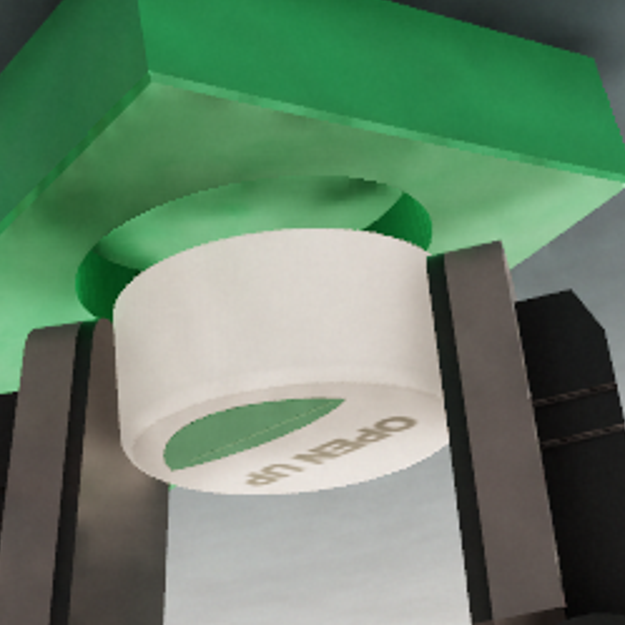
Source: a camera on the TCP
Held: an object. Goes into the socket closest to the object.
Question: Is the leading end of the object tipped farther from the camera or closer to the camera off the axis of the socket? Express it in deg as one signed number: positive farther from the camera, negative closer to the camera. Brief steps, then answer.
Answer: Leading end at (282, 306)
10 mm back along its center line: (292, 404)
If it were straight, that would be at (301, 403)
The difference has a component of 0.7 px closer to the camera
At about 3.7 px/mm, that's 0.7 / 3.7 = 0.2 mm
Its rear end leans asin(0.2 / 10) = 1° that way, so its leading end points farther from the camera
Final answer: 1
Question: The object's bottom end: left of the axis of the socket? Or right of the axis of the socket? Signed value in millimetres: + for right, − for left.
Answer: 1.8
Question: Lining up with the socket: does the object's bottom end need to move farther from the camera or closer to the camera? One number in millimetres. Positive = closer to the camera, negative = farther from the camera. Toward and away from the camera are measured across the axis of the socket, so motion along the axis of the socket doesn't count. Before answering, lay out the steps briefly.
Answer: Leading end at (282, 306), socket at (255, 267)
Gap along the axis ≈ 8.9 mm
Pushed straight in, it lands at (266, 224)
Its miss has a component of 39.8 px closer to the camera
Scale that way ≈ 4.41 px/mm
Offset = 39.8 / 4.41 = 9.0 mm
Final answer: -9.0
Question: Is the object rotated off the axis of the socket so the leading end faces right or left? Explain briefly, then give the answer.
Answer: Leading end at (282, 306)
10 mm back along its center line: (292, 404)
If it were straight, that would be at (301, 403)
The difference has a component of 9.1 px left
At about 11.09 px/mm, that's 9.1 / 11.09 = 0.8 mm
Its rear end leans asin(0.8 / 10) = 5° that way, so its leading end points right
Final answer: right
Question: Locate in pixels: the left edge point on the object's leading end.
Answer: (115, 323)
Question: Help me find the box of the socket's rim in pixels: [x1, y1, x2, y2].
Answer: [75, 175, 431, 341]
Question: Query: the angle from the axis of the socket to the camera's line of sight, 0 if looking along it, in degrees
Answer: 64
